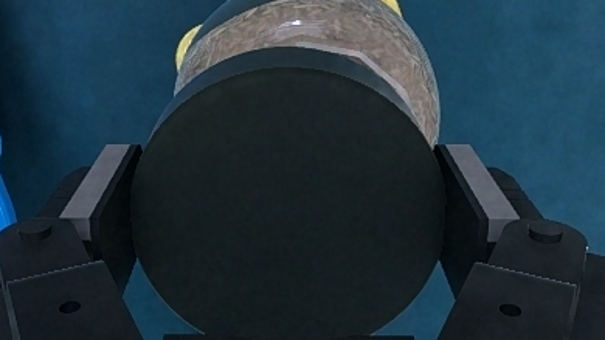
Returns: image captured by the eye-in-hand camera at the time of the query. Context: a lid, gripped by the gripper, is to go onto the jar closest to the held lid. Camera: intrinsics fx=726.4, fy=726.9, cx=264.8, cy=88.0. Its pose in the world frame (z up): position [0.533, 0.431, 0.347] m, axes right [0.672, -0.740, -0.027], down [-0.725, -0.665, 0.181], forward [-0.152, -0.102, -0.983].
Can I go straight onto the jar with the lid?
No. Tilt the lid's rear end 7 degrees toward the viewer, pivoting on its leading end. Move the lid 6.0 mm to the right. Then guide it straight on.

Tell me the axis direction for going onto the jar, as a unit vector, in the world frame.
[0.00, 0.00, -1.00]

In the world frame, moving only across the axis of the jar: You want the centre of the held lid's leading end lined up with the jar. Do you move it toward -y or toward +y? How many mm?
3.8 mm -y

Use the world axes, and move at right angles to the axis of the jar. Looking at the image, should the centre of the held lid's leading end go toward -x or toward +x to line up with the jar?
+x
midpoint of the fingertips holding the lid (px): (286, 188)
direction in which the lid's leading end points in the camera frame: [0.02, -0.30, 0.95]
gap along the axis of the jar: 21.0 mm
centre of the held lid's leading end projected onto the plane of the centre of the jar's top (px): (286, 156)
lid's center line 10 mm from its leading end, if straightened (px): (286, 197)
